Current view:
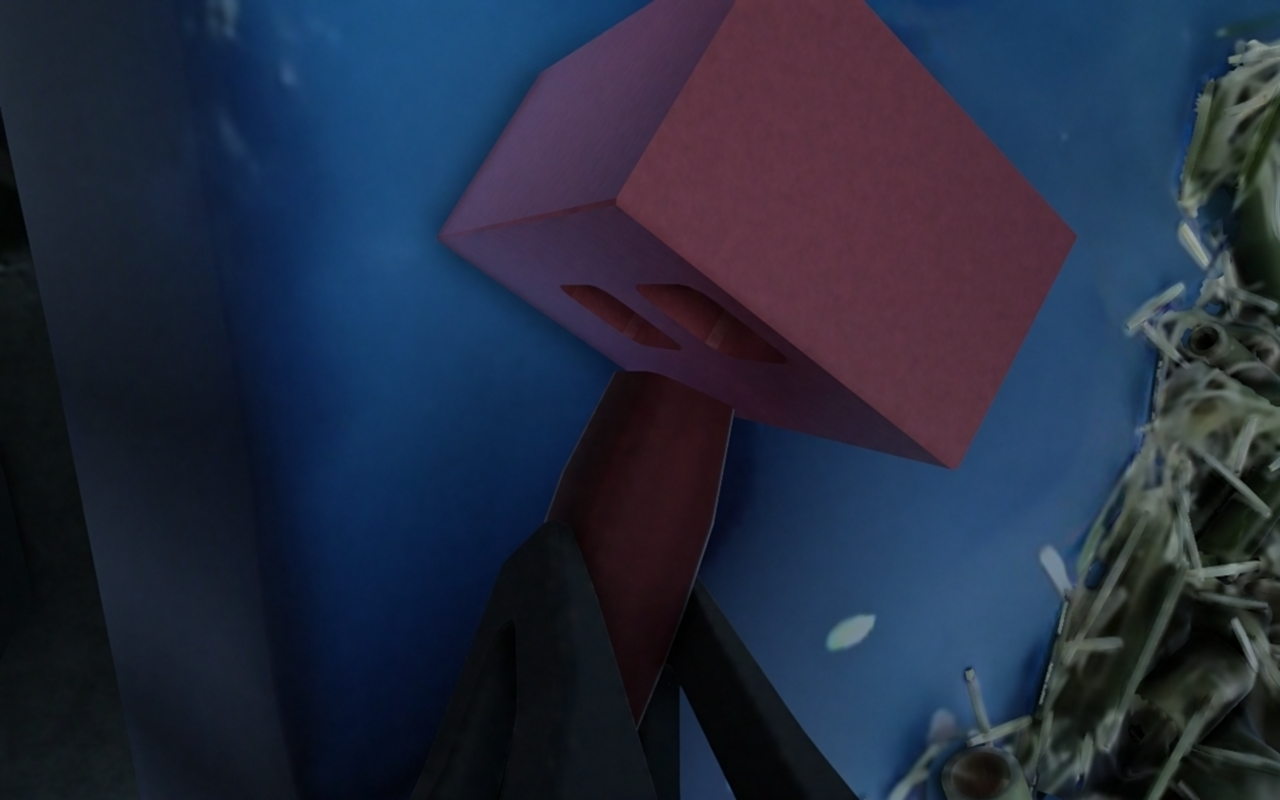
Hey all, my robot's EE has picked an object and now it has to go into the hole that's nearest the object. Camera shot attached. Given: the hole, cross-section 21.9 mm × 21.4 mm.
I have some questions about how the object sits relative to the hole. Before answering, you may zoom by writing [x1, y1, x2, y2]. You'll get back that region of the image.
[440, 230, 950, 740]
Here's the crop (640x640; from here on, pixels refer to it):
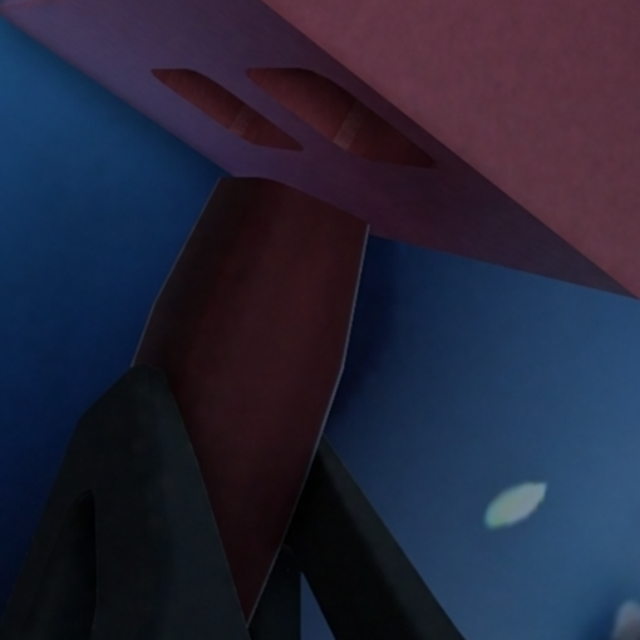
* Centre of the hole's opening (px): [338, 118]
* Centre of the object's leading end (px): [293, 201]
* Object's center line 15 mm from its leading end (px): [252, 317]
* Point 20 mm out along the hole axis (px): [257, 259]
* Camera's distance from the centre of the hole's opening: 13.6 cm
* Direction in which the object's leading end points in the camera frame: [0.33, -0.93, 0.14]
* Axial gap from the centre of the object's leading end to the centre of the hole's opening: 11.3 mm
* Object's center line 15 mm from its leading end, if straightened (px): [231, 307]
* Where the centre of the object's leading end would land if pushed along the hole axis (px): [337, 123]
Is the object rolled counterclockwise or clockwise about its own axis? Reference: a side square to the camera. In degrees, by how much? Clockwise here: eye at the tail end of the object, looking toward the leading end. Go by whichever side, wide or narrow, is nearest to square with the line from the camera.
29 degrees clockwise
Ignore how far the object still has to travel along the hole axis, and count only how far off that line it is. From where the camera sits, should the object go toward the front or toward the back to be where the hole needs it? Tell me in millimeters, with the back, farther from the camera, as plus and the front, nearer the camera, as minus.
-2.4 mm
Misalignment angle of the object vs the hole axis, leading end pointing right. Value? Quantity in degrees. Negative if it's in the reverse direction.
-11
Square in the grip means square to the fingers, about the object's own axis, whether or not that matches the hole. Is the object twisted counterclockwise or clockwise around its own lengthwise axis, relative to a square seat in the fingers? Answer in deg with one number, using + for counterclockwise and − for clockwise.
1
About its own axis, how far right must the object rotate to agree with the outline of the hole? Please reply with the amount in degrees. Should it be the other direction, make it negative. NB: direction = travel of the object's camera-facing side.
0
